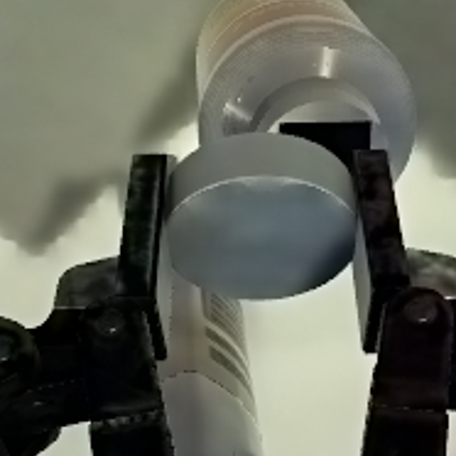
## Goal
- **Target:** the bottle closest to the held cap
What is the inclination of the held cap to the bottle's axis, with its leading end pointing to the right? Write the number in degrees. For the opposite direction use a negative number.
+9

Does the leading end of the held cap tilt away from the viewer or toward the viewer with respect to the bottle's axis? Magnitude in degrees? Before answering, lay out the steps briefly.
If it were straight, the held cap would be seen about 26° from end-on
It's seen about 48° from end-on
Its tail end leans 48 - 26 = 22° away from the viewer, so its leading end points toward the viewer
Answer: 22° toward

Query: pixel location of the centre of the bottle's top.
[323, 165]

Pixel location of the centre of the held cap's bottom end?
[259, 200]

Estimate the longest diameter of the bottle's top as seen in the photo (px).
137

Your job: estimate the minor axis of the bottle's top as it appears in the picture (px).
122

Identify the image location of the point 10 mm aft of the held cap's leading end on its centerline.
[261, 237]

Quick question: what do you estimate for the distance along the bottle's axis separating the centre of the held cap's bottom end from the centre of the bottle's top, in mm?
15.3

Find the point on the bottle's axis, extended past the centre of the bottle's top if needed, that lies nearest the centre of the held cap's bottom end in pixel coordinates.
[335, 193]

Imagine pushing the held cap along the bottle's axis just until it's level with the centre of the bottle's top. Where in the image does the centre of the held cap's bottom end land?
[253, 171]
